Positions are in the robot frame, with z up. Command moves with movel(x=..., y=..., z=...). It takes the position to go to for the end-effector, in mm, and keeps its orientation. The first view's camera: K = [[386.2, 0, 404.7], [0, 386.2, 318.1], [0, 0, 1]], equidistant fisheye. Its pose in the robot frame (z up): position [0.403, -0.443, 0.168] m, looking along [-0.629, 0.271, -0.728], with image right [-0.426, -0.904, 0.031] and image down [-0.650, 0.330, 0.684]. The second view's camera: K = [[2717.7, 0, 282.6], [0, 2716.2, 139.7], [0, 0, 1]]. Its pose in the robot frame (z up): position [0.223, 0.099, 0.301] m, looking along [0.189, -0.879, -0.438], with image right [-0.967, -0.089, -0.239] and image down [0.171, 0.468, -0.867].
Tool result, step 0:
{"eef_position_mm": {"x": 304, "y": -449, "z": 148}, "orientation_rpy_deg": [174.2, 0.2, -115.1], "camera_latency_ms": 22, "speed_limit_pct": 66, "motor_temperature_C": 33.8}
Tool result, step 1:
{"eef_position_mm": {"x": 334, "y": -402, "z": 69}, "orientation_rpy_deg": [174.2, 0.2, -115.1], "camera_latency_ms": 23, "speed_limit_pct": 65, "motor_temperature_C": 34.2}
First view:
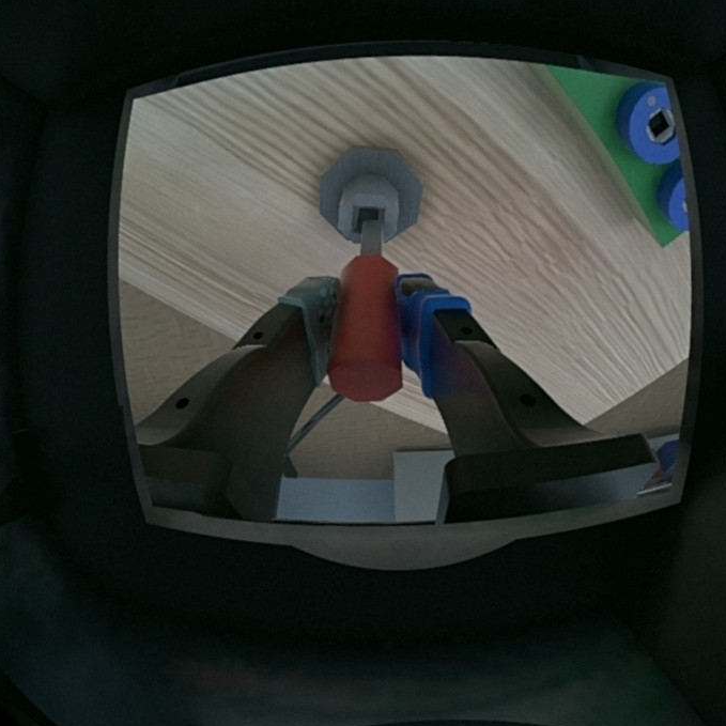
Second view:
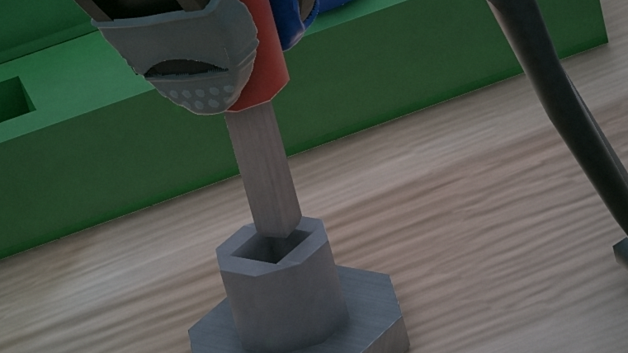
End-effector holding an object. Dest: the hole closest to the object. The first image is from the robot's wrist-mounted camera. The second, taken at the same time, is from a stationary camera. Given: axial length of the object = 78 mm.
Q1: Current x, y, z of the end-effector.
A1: {"x": 334, "y": -402, "z": 69}
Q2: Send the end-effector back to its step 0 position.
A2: movel(x=304, y=-449, z=148)
